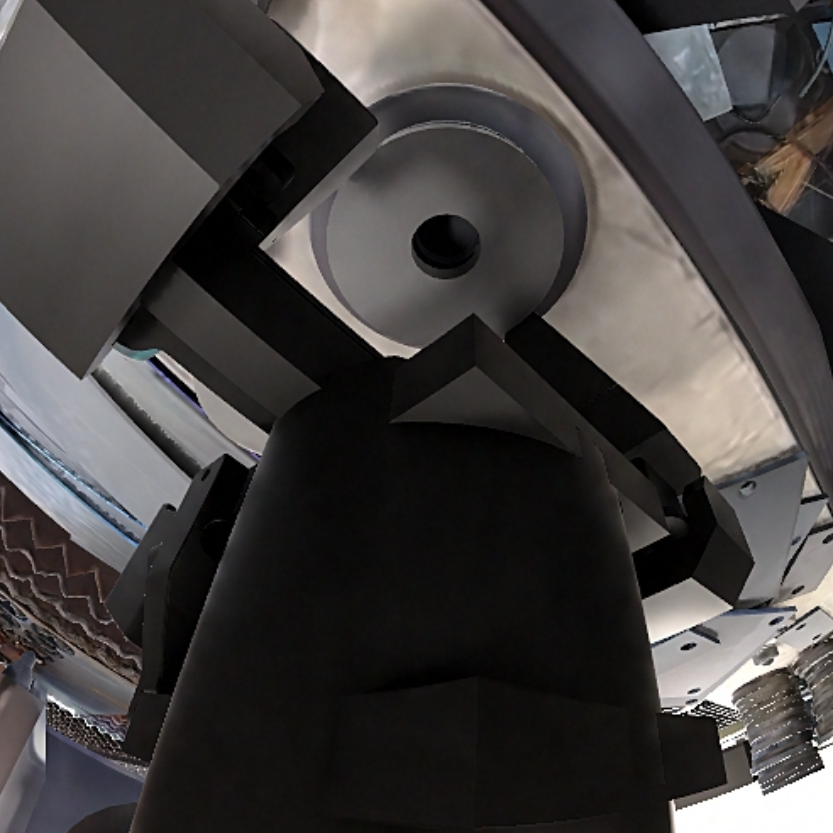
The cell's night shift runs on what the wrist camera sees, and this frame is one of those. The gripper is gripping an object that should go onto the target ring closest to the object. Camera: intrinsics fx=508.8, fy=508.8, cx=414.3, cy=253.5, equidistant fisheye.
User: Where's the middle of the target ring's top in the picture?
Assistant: (447, 233)

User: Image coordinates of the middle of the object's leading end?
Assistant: (445, 238)

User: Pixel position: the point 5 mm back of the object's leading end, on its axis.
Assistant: (445, 244)

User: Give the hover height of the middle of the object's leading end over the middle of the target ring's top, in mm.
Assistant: 6.7

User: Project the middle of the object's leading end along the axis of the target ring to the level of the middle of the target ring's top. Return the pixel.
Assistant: (445, 232)

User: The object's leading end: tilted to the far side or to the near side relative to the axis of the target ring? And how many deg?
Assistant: 3.7° to the near side

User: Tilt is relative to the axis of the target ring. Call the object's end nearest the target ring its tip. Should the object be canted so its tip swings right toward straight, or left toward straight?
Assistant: Right

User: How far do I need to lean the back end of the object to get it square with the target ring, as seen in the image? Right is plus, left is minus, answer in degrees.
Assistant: -2.8°

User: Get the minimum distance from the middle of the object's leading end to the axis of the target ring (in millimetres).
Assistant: 0.7
